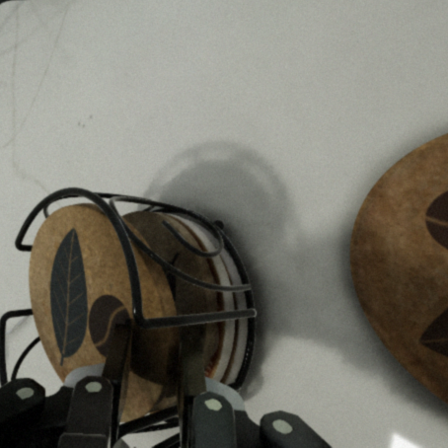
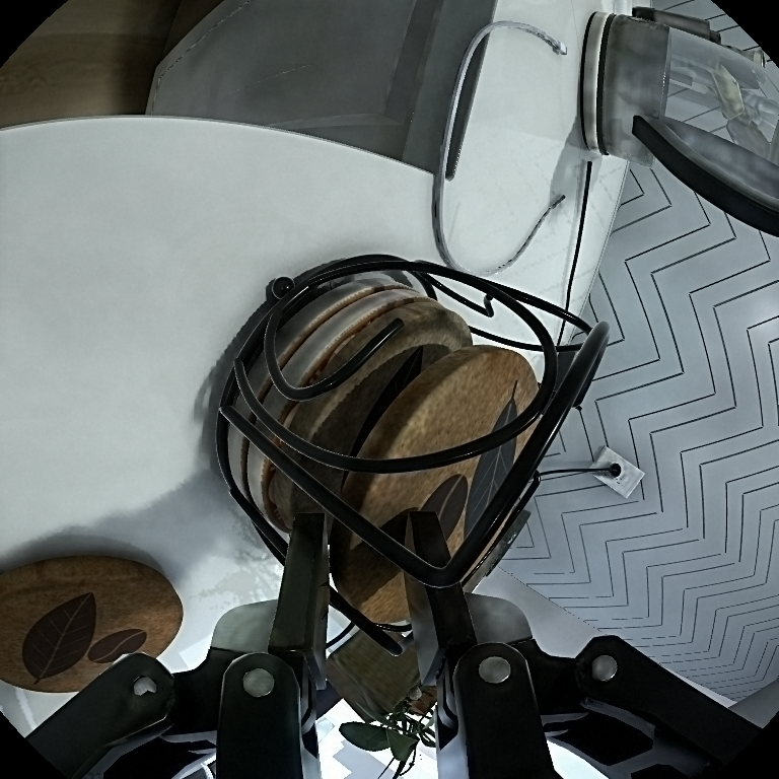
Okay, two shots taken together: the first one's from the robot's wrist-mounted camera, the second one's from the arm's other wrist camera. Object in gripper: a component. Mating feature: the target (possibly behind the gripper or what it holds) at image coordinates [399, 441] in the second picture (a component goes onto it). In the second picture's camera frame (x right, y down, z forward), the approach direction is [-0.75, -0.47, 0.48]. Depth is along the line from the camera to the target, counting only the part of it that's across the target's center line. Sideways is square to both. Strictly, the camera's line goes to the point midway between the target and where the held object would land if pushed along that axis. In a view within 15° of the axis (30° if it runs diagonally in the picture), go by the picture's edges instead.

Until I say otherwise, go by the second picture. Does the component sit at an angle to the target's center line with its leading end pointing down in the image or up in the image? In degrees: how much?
down, 5 deg
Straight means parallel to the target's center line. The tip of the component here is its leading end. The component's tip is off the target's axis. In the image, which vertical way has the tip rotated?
Down
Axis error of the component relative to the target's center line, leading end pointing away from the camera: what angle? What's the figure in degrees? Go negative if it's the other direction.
16
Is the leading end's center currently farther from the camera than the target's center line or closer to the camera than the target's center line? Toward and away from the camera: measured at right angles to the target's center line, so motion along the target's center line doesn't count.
closer
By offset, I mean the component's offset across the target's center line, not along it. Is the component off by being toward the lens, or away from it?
Toward the lens, 1.3 mm.
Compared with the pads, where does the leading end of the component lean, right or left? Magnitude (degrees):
left, 38 deg
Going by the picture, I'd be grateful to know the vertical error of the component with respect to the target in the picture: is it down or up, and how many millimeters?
Down, 4.2 mm
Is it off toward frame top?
No
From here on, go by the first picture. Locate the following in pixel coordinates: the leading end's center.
[97, 304]
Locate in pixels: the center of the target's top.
[132, 304]
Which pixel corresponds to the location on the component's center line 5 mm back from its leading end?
[89, 308]
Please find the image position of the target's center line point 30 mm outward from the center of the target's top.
[86, 306]
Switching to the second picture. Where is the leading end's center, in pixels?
[450, 491]
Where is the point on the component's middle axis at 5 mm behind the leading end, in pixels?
[462, 497]
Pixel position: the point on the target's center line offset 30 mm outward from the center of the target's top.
[468, 487]
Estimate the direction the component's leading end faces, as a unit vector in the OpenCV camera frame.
[-0.68, -0.27, 0.68]
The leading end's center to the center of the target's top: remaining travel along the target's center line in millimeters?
26.1 mm
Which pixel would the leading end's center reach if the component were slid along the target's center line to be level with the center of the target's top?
[391, 449]
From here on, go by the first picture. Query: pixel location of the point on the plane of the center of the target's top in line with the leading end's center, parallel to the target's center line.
[138, 302]
